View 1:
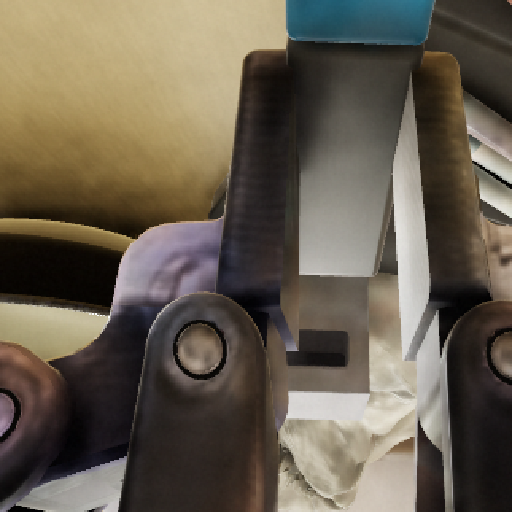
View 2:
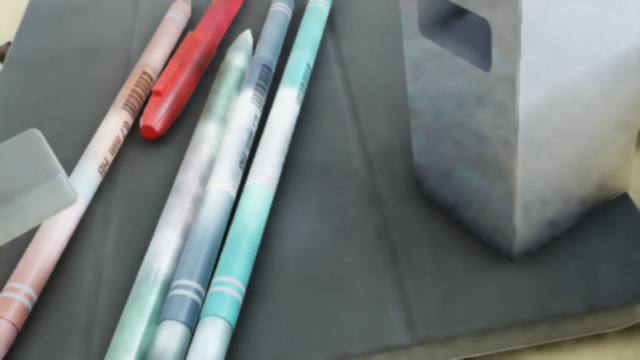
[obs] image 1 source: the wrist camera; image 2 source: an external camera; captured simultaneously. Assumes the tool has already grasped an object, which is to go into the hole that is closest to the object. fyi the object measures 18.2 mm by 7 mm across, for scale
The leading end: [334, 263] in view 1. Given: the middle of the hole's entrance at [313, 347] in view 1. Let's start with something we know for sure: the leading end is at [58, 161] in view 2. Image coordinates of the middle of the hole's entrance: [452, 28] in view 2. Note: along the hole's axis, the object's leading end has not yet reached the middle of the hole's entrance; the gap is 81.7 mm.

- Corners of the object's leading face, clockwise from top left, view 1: [292, 248], [376, 250], [378, 279], [290, 277]
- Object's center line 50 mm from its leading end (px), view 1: [350, 89]
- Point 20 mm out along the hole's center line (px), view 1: [314, 326]
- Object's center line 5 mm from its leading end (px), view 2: [31, 176]
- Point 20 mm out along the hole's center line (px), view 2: [374, 66]
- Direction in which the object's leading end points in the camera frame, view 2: [0.82, -0.50, 0.27]
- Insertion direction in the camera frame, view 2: [0.83, -0.45, 0.33]
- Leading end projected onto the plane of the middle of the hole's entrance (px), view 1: [325, 372]
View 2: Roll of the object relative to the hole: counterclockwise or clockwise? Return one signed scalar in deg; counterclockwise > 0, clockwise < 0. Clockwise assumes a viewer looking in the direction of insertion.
0
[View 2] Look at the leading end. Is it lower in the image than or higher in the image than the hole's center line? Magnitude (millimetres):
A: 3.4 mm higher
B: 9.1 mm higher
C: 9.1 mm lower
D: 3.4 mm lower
B
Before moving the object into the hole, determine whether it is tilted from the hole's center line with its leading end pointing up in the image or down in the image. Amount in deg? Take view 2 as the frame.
Up, 3°
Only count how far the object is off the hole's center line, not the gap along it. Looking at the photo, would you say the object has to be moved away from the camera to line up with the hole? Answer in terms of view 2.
Yes
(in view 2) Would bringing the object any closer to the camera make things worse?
Yes
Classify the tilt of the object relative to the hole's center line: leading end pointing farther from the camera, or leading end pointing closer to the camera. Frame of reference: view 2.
Closer
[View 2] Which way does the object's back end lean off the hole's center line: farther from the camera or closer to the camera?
Farther
